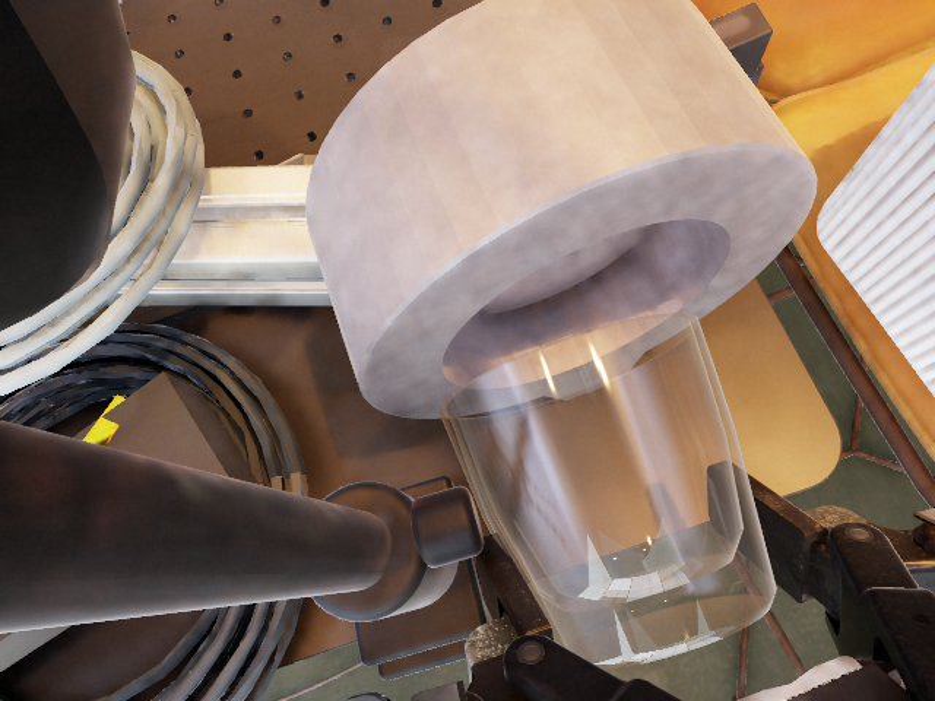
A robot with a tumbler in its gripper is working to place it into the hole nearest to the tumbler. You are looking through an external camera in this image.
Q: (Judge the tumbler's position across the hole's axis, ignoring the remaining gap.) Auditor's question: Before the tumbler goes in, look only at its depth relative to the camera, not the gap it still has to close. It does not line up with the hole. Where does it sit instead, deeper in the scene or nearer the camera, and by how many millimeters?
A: Deeper in the scene, 20.5 mm
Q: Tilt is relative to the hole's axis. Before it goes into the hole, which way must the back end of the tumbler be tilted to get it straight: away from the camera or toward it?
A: The back end must be tilted 4° toward the camera.
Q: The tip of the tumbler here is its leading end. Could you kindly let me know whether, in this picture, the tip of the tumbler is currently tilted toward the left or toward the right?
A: The tip is tilted toward the right.
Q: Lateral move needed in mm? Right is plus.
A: 10.7 mm
